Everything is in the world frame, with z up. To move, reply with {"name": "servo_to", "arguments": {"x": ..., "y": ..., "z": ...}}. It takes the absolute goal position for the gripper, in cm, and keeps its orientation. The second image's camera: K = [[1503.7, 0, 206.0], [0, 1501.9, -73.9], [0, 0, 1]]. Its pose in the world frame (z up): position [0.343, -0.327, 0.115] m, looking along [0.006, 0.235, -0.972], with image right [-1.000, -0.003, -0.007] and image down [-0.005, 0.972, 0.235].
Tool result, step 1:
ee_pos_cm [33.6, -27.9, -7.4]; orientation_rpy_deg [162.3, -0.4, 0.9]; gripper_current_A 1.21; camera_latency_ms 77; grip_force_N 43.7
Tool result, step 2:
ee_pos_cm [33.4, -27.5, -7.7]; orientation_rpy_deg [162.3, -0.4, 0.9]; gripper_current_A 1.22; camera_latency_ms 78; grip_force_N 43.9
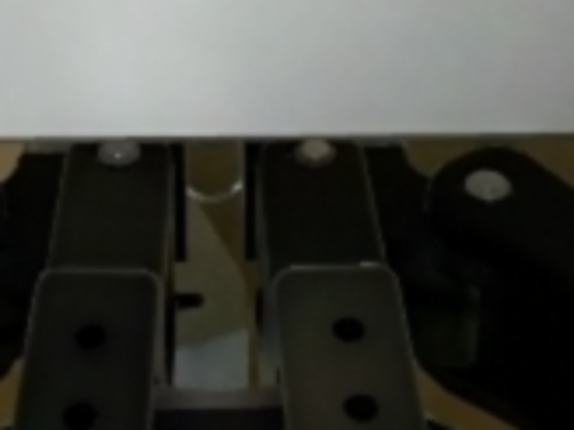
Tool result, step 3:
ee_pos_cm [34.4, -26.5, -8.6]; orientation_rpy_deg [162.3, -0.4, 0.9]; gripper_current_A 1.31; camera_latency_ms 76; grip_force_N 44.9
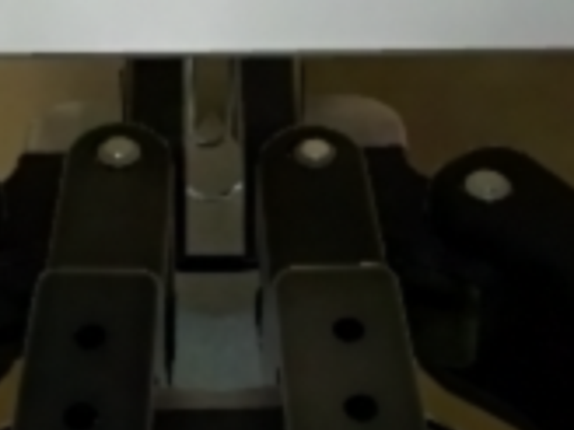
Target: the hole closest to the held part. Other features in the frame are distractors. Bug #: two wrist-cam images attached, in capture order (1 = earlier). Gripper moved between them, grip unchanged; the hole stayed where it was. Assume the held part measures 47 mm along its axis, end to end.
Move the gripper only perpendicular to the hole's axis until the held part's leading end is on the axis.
{"name": "servo_to", "arguments": {"x": 34.4, "y": -26.5, "z": -8.9}}
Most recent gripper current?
1.31 A
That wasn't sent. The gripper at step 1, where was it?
[33.6, -27.9, -7.4]
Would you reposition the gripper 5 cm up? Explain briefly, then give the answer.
Now at [34.4, -26.5, -8.6]
Move by [0.0, 0.0, 5.0]
x: 34.4 + 0.0 = 34.4
y: -26.5 + 0.0 = -26.5
z: -8.6 + 5.0 = -3.6
Answer: {"name": "servo_to", "arguments": {"x": 34.4, "y": -26.5, "z": -3.6}}
